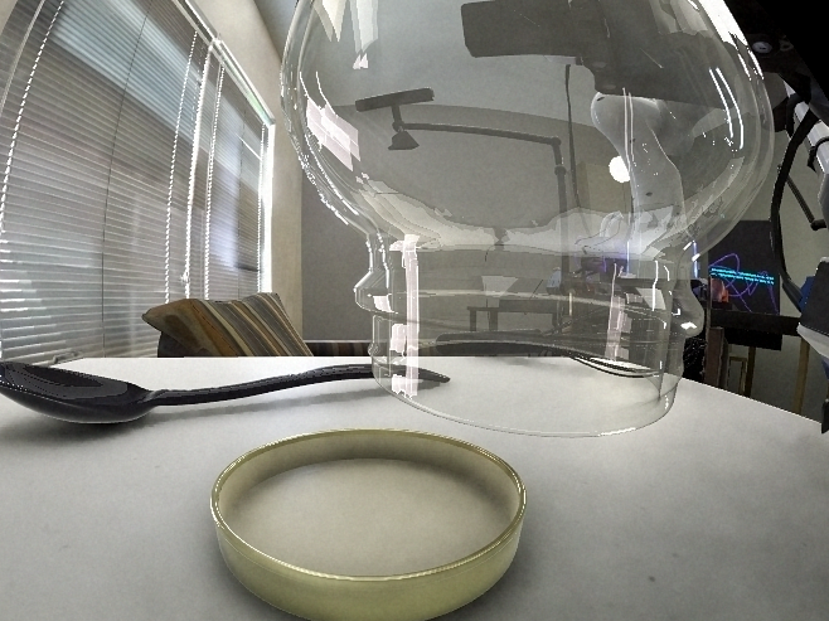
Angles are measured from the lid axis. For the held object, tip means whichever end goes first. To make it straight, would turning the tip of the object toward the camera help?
Yes
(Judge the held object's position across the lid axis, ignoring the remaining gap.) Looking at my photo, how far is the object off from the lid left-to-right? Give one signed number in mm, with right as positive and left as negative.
+30 mm
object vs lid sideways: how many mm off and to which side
30 mm, right
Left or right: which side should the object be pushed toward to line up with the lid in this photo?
left
